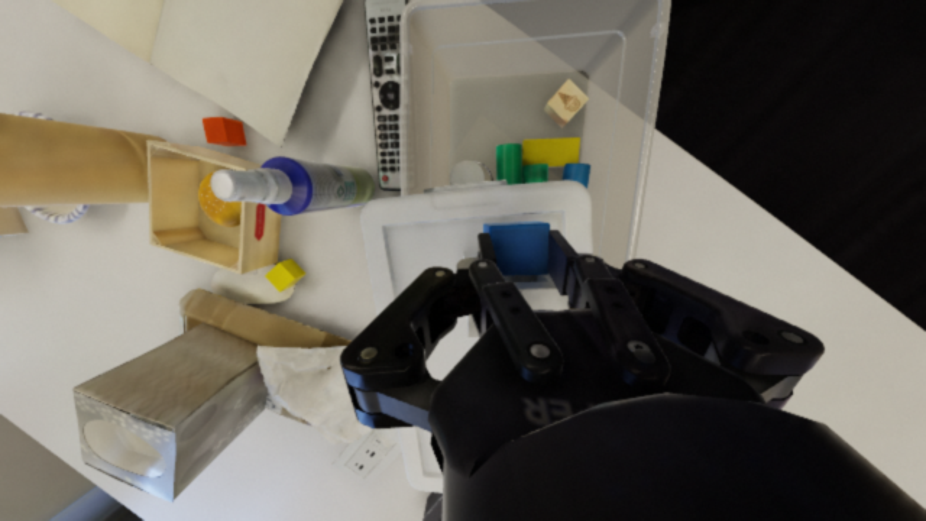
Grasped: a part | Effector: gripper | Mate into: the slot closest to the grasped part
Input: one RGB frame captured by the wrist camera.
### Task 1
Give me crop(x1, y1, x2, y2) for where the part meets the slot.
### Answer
crop(420, 190, 570, 340)
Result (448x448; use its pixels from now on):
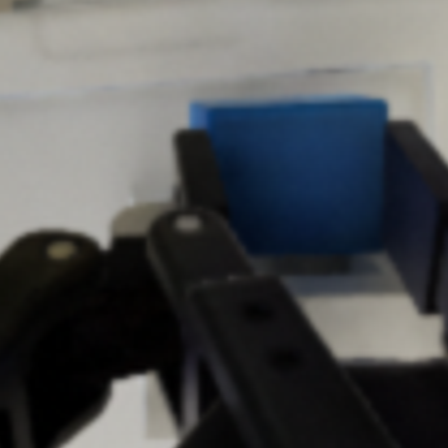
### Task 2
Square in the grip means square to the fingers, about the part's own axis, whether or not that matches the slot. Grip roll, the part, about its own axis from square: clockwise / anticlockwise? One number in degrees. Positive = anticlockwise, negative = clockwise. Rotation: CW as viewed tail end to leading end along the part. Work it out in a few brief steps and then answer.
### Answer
Across its leading end, its midline runs from [193, 249] to [373, 243]
Square in the fingers, that would run from [193, 249] to [374, 243]
So it's rolled about 1° anticlockwise
So: 1
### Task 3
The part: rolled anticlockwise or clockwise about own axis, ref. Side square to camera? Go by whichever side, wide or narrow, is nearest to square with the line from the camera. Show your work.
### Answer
Across its leading end, its midline runs from [193, 249] to [373, 243]
Square to the camera, that would run from [193, 245] to [377, 248]
So it's rolled about 11° anticlockwise
So: anticlockwise
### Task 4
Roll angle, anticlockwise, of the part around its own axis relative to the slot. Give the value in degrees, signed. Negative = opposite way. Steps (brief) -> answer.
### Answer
Across its leading end, its midline runs from [193, 249] to [373, 243]
Matched to the slot, that would run from [193, 250] to [373, 243]
So it's rolled about 0°
So: 0
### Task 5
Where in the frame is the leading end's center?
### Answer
[283, 246]
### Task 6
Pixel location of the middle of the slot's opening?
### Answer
[280, 262]
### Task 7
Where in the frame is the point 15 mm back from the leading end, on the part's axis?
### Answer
[284, 174]
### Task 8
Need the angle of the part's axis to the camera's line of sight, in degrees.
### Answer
75
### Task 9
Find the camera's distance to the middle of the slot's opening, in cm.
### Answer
17.8 cm
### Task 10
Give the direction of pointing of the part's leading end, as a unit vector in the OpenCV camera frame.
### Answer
[0.03, 0.98, 0.21]
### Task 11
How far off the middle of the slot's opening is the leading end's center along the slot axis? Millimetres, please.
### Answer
2.7 mm
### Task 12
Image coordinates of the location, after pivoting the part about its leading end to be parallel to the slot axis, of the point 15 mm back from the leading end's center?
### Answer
[286, 174]
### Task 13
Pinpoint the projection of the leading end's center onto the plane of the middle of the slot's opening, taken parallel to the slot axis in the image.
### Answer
[283, 259]
